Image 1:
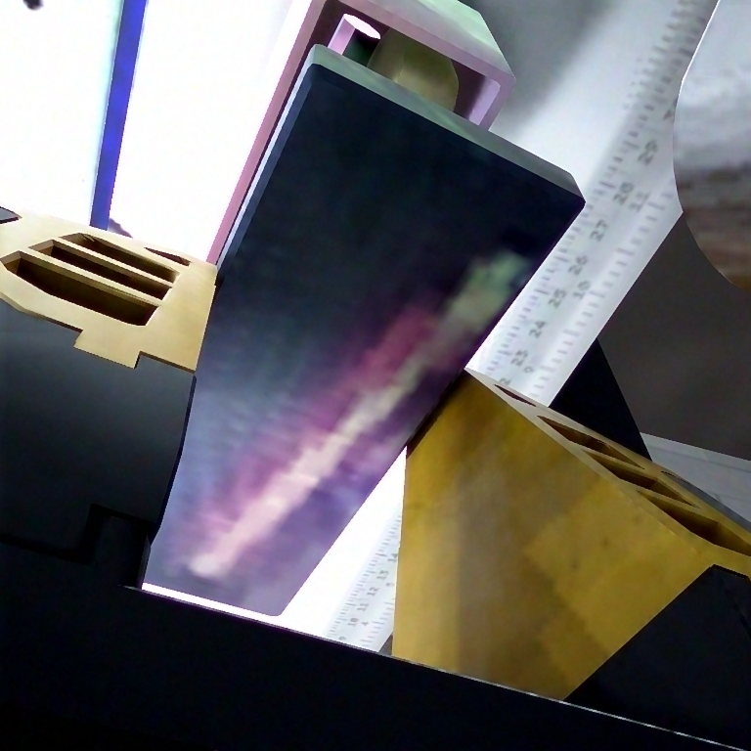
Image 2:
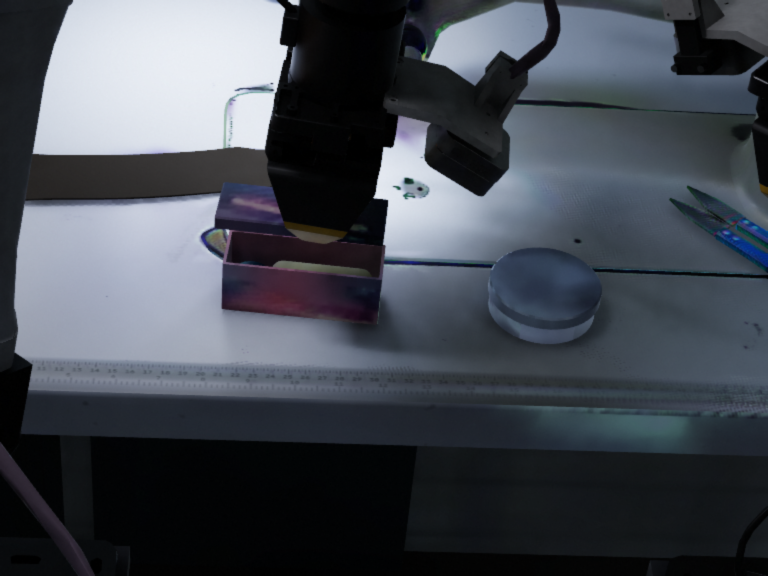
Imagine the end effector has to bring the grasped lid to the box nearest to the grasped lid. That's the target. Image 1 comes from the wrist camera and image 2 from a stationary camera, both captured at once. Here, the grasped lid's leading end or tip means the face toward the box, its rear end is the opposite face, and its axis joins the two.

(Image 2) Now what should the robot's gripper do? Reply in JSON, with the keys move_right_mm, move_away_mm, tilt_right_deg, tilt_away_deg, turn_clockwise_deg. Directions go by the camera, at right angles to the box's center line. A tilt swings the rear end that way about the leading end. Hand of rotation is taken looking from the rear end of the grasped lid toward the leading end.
{"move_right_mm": 2.8, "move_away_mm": 0.5, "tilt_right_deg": 0, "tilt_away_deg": -2, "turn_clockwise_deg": -1}
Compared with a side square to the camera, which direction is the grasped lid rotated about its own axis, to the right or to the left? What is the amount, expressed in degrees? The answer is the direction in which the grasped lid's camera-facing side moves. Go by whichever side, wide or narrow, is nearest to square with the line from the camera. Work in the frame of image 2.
4° left
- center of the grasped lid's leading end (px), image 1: [293, 388]
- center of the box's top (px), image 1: [300, 278]
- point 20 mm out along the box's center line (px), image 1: [297, 347]
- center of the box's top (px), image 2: [304, 254]
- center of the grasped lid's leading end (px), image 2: [302, 218]
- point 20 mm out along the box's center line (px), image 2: [306, 227]
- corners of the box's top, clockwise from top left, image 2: [230, 229], [384, 245], [380, 279], [222, 263]
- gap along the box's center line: 26.9 mm
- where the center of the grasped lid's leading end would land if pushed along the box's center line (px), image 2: [299, 254]
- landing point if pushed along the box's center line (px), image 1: [298, 291]
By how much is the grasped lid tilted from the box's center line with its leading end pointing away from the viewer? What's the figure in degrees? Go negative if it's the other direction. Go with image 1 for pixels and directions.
+1
